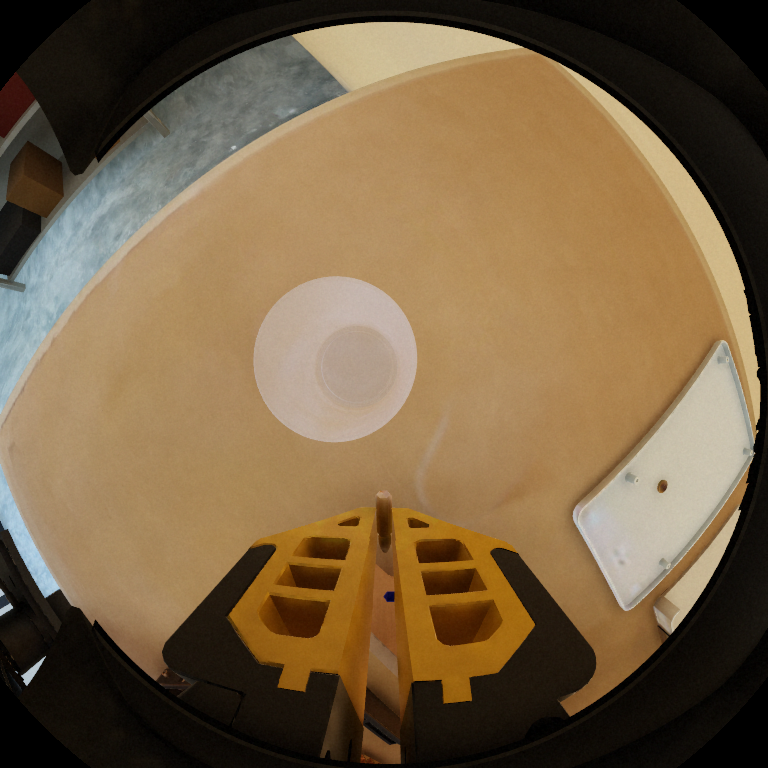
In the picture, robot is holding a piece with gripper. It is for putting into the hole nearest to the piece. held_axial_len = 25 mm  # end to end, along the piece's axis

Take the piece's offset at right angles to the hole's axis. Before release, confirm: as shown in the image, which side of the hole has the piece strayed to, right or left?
Left
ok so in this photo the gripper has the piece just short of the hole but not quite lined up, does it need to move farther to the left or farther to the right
farther to the right
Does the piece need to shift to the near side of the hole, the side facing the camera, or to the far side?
far
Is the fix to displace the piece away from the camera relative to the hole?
Yes
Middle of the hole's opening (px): (390, 596)
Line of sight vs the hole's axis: 31°
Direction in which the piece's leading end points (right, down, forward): [0.02, 0.92, 0.40]
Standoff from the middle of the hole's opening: 34 mm
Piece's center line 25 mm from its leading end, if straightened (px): (385, 493)
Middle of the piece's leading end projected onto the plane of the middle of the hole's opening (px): (385, 603)
